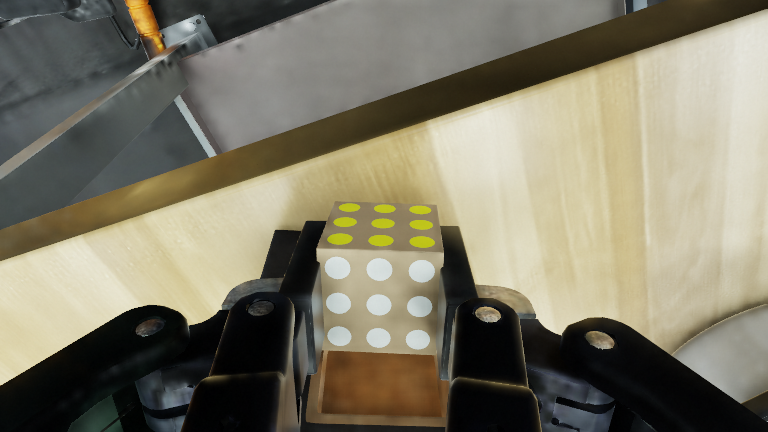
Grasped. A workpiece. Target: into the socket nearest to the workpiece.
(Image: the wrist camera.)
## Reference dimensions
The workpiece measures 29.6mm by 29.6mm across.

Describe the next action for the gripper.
Swing the workpiece's tail end 4° to the right and 10° toward the viewer, pivoting on its leading end. Twist it 4° anticlockwise, as seen from its tail end. Move the workpiece 3 mm to the right and 8 mm toward the viewer. Then guide it straight in.

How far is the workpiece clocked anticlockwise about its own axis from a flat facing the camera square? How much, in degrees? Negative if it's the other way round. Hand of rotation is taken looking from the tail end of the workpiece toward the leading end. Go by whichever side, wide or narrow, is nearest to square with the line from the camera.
-2
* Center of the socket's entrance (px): (386, 358)
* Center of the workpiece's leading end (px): (381, 319)
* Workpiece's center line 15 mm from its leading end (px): (382, 272)
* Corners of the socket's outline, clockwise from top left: (328, 309), (441, 314), (457, 417), (316, 413)
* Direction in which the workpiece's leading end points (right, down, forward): [-0.02, 0.92, 0.40]
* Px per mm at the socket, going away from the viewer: 2.9
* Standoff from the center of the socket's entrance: 6 mm
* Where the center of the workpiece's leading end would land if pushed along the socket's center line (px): (379, 334)
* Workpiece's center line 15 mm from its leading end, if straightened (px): (385, 278)
